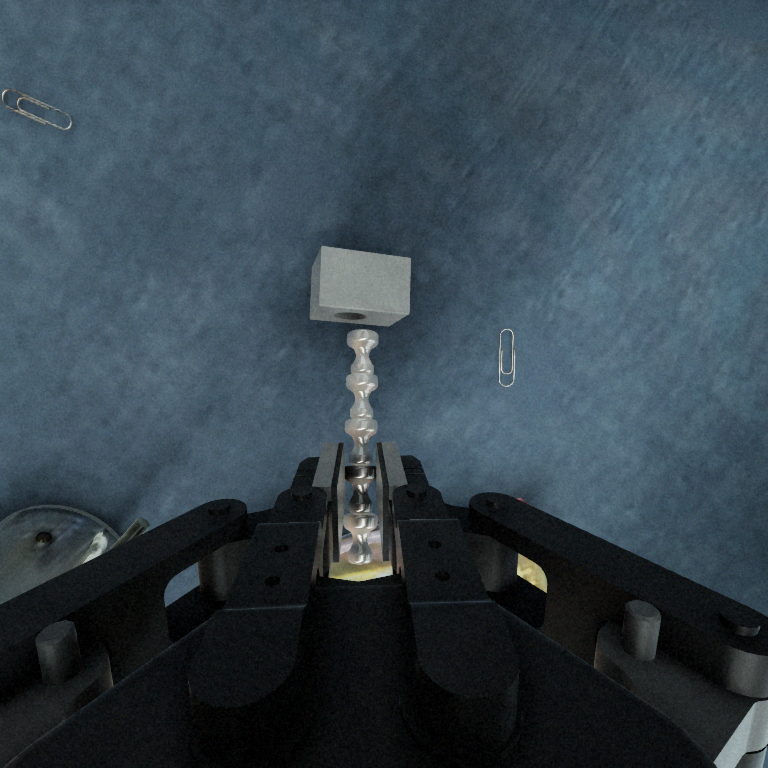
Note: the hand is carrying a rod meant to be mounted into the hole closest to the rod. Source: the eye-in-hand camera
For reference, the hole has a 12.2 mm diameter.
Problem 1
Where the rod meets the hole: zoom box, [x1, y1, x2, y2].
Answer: [290, 280, 480, 470]
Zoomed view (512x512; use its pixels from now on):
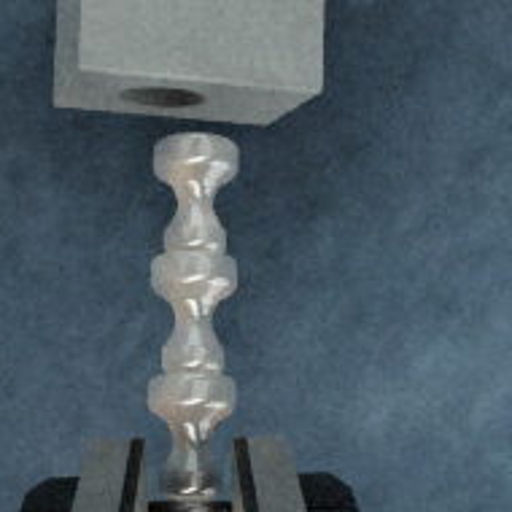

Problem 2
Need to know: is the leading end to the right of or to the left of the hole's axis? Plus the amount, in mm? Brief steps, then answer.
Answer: Leading end at [196, 144], hole at [162, 97]
Gap along the axis ≈ 6.4 mm
Pushed straight in, it lands at [197, 97]
Its miss has a component of 35.1 px to the right
Scale that way ≈ 7.3 px/mm
Offset = 35.1 / 7.3 = 4.8 mm
Final answer: 4.8 mm right

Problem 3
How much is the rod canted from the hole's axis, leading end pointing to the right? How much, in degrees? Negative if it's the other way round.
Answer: -1

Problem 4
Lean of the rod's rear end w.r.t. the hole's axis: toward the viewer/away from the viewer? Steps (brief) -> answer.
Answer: If it were straight, the rod would be seen about 80° from end-on
It's seen about 72° from end-on
Its rear end leans 80 - 72 = 8° toward the viewer, so its leading end points away from the viewer
Final answer: Toward
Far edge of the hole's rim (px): [162, 106]
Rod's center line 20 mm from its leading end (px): [194, 287]
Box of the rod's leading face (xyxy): [153, 130, 238, 156]
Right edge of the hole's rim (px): [207, 99]
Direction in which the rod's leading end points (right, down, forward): [0.00, -0.98, 0.20]
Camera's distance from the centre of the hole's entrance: 17.2 cm
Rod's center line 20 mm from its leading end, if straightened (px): [191, 290]
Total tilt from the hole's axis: 8 deg
